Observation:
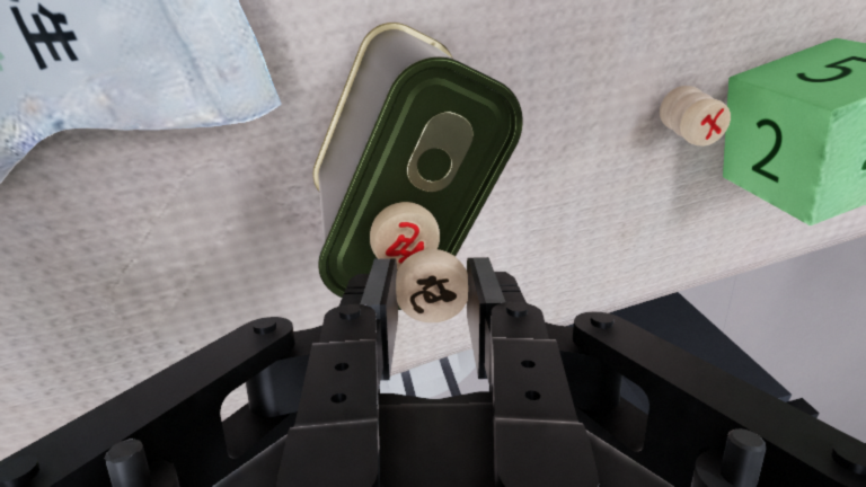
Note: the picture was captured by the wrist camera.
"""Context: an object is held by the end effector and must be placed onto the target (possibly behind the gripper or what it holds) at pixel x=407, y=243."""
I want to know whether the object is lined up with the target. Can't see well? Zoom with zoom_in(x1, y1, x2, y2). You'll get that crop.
zoom_in(310, 160, 490, 340)
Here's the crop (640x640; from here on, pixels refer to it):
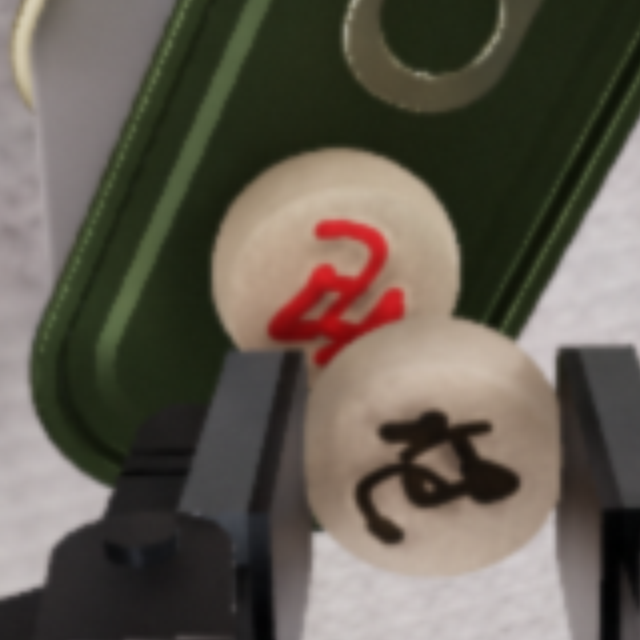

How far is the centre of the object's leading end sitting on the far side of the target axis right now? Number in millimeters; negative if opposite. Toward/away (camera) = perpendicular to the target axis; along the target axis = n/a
8.1

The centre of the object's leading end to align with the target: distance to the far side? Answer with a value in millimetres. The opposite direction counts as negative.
-8.1

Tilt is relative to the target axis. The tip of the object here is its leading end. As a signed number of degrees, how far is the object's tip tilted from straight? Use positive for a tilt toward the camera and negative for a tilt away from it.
-5.1°

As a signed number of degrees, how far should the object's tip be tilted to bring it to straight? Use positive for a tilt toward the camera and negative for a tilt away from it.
+5.1°

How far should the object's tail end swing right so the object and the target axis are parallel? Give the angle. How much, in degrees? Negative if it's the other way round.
11.2

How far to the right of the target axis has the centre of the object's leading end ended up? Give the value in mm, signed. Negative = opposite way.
3.5

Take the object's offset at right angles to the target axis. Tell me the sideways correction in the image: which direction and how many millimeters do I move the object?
Left, 3.5 mm

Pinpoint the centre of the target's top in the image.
(345, 296)

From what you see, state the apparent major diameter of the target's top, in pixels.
239

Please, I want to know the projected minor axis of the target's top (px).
201

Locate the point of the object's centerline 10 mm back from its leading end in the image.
(433, 480)

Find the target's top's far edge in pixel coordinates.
(381, 387)

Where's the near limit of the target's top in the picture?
(306, 198)

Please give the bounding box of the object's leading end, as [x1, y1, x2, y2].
[307, 310, 556, 519]

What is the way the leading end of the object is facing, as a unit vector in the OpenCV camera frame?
[-0.02, -0.49, 0.87]

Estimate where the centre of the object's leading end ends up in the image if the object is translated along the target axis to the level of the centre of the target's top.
(403, 347)
